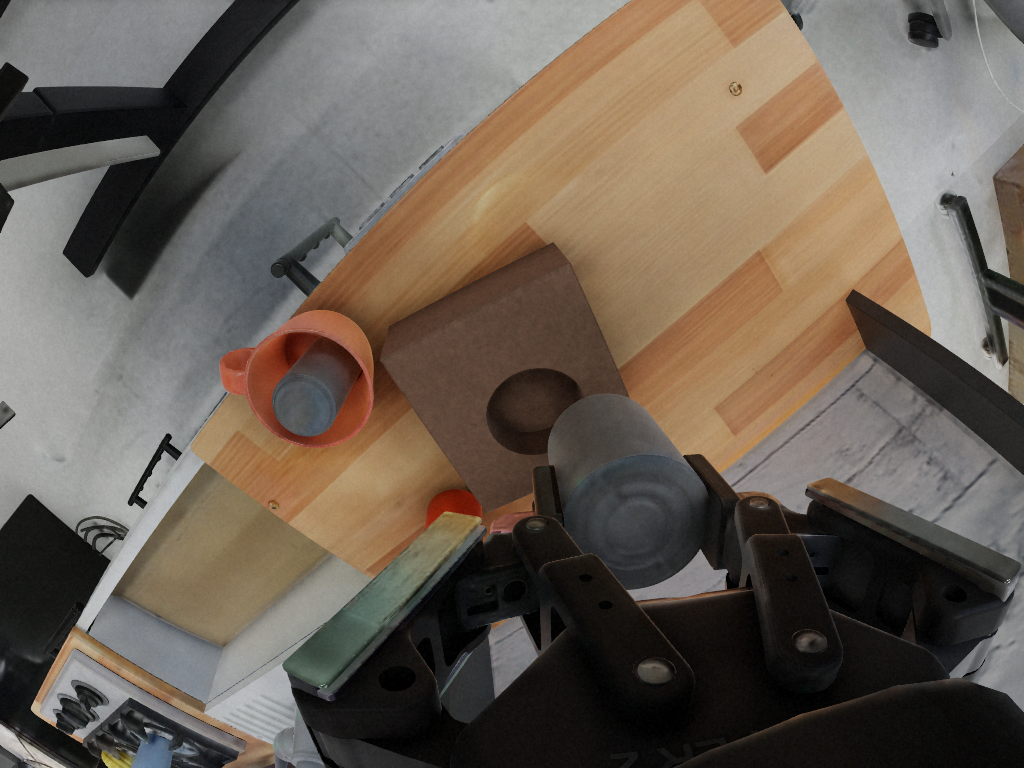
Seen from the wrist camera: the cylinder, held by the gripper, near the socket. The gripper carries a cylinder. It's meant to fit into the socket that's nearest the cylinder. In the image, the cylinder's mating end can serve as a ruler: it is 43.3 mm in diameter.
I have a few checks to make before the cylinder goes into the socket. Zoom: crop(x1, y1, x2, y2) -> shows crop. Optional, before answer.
crop(350, 230, 810, 690)
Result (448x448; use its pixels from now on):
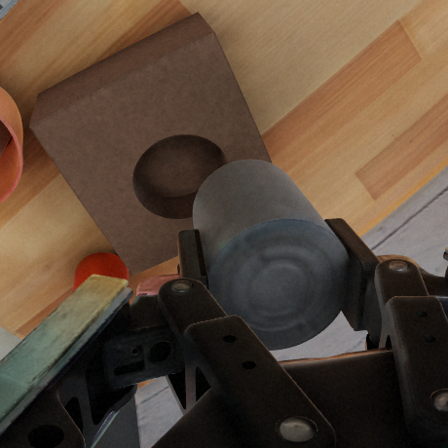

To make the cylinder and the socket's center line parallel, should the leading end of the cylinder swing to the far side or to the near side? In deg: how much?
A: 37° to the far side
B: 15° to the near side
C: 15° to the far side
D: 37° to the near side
B

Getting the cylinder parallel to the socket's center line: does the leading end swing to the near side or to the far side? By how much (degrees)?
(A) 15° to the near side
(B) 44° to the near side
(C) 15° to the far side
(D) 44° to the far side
A
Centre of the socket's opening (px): [181, 178]
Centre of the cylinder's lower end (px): [247, 211]
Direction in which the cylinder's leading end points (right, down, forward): [0.01, -0.25, 0.97]
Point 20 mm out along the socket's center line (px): [188, 203]
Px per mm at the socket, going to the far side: 1.9
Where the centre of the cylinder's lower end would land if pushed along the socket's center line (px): [225, 164]
